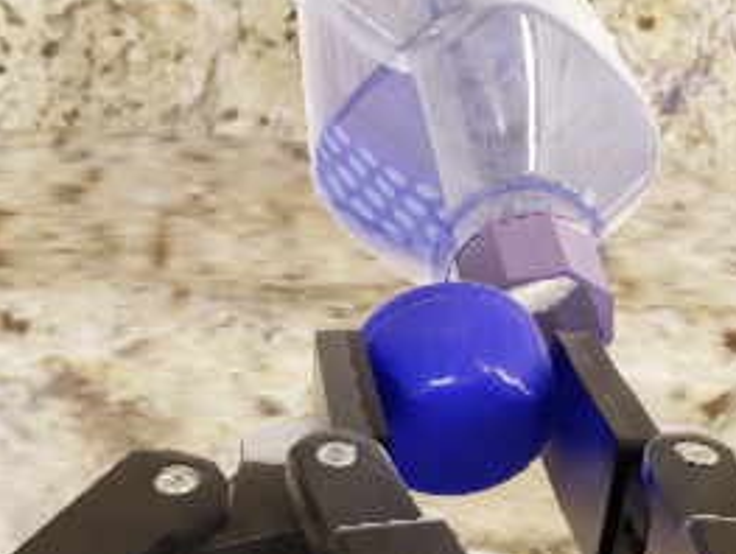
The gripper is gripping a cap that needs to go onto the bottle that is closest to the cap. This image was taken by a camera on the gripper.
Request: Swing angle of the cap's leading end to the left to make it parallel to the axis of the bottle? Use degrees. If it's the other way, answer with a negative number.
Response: 0

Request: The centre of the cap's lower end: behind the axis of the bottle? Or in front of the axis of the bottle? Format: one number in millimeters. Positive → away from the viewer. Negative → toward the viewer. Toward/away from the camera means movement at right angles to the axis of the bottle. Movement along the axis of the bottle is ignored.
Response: -5.8

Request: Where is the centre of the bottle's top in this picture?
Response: [543, 331]

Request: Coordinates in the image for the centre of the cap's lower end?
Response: [444, 350]

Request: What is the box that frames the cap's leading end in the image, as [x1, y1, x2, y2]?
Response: [349, 276, 537, 416]

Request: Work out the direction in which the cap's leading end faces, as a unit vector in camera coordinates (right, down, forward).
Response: [-0.01, -0.69, 0.72]

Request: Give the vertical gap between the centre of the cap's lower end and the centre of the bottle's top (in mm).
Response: 4.9 mm

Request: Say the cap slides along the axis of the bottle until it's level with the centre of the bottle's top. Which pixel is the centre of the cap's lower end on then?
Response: [440, 330]

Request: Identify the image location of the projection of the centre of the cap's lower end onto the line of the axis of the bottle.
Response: [549, 351]

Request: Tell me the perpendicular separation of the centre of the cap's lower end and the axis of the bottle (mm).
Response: 17.7 mm
